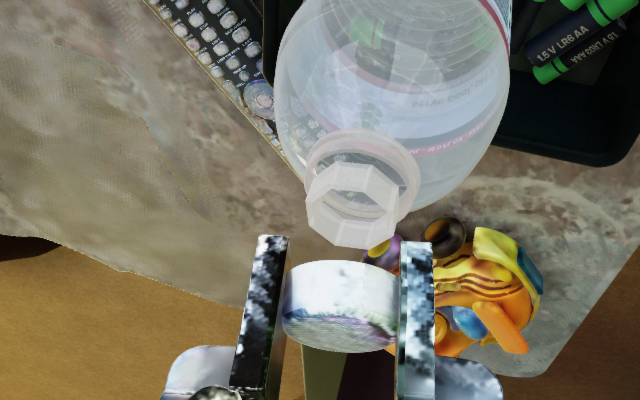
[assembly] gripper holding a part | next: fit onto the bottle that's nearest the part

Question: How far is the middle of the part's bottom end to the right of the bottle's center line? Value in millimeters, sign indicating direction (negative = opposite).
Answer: 3.0
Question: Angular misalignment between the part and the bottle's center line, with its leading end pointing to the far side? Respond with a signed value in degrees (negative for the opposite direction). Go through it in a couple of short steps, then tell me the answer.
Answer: If it were straight, the part would be seen about 54° from end-on
It's seen about 66° from end-on
Its tail end leans 66 - 54 = 12° to the far side, so its leading end points to the near side
Final answer: -12
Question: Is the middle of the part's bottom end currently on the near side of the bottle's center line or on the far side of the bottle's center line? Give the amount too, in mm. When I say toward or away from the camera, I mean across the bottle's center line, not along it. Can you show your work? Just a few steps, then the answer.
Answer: Leading end at [343, 286], bottle at [349, 218]
Gap along the axis ≈ 14.3 mm
Pushed straight on, it lands at [357, 239]
Its miss has a component of 18.0 px to the far side
Scale that way ≈ 2.87 px/mm
Offset = 18.0 / 2.87 = 6.3 mm
Final answer: far side, 6.3 mm
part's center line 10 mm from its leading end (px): [340, 330]
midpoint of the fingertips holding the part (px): [346, 268]
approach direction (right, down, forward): [0.24, -0.69, 0.68]
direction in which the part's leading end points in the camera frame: [0.10, -0.85, 0.52]
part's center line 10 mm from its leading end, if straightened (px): [333, 324]
